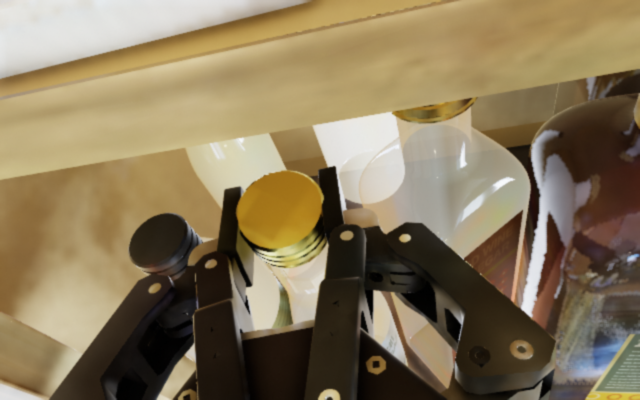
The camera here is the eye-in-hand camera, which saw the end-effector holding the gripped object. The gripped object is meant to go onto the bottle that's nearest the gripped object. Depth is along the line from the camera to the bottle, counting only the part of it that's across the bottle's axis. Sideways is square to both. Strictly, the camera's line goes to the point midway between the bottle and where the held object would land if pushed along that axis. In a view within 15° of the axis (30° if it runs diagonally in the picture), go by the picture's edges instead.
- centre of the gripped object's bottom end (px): (290, 228)
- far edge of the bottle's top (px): (290, 227)
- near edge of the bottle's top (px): (319, 279)
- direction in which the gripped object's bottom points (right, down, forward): [0.18, 0.47, 0.87]
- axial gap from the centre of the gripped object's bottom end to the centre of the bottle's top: 22.6 mm
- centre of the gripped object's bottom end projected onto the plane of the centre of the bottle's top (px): (305, 255)

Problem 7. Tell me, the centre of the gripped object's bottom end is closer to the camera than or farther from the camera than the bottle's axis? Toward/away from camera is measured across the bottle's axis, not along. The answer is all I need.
closer

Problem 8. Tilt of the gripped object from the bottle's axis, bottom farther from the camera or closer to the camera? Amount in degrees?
farther, 9.6°

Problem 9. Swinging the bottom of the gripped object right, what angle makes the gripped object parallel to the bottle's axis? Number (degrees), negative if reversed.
0.0
